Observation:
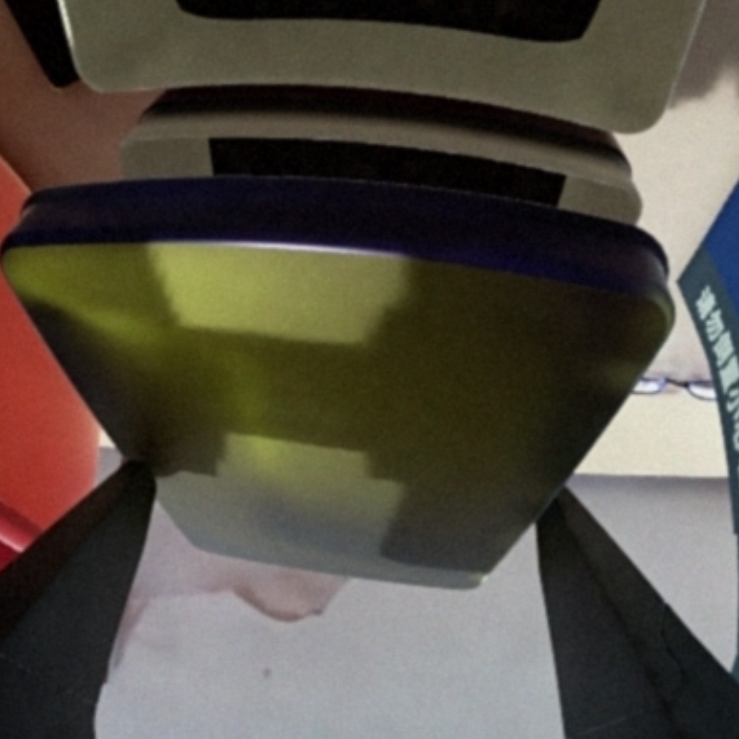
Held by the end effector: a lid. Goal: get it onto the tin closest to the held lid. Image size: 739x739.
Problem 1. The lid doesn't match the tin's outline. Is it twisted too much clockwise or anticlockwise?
anticlockwise
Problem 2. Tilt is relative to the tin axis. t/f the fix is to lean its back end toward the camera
false
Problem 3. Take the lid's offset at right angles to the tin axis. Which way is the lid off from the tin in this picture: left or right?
left
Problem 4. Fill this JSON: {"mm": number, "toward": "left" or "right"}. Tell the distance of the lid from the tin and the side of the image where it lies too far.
{"mm": 4, "toward": "left"}
